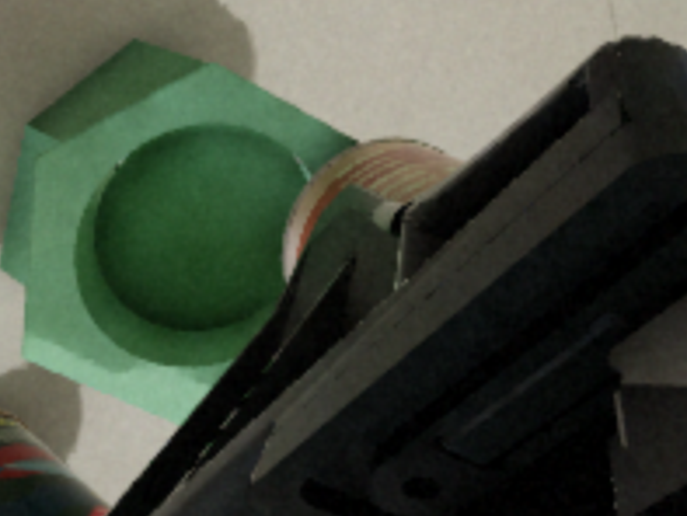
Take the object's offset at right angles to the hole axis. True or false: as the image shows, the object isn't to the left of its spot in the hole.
True
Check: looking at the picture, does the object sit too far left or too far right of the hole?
Too far right
